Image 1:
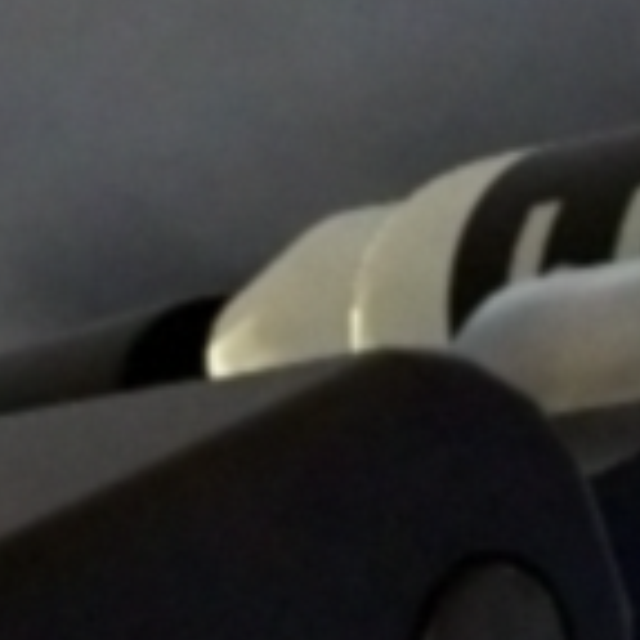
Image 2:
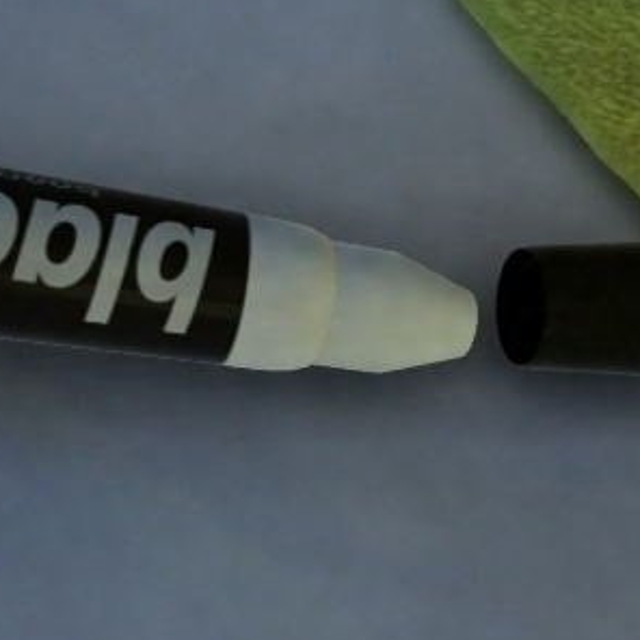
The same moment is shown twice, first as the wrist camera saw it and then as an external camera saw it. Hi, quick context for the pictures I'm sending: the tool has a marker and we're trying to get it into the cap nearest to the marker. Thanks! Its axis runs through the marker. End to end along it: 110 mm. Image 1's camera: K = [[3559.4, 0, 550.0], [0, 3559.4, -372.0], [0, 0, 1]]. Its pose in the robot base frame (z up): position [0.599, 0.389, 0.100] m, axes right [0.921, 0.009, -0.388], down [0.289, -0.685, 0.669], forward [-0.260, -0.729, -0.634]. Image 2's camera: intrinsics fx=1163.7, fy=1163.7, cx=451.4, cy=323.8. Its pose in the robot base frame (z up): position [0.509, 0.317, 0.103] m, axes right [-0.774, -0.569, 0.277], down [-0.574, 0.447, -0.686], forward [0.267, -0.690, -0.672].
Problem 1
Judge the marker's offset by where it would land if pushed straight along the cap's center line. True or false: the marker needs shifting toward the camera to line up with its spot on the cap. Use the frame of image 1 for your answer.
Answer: False
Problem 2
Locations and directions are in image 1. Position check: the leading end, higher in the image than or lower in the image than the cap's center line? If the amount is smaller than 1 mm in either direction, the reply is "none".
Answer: Higher
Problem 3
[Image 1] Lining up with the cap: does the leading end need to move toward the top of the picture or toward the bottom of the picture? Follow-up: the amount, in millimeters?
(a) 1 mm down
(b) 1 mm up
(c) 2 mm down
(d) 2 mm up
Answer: c
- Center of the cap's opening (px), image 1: [228, 425]
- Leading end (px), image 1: [270, 360]
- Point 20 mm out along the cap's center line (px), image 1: [422, 351]
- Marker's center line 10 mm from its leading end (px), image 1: [374, 346]
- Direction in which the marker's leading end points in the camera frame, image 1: [-0.61, 0.23, 0.76]
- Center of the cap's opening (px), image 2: [521, 306]
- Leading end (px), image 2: [463, 324]
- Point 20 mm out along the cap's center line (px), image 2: [369, 304]
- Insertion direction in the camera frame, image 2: [0.93, 0.01, 0.37]
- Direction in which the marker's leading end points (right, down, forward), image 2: [0.92, 0.14, 0.37]
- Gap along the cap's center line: 9 mm
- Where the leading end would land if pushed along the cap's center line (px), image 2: [527, 324]
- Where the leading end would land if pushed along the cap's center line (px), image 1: [191, 391]
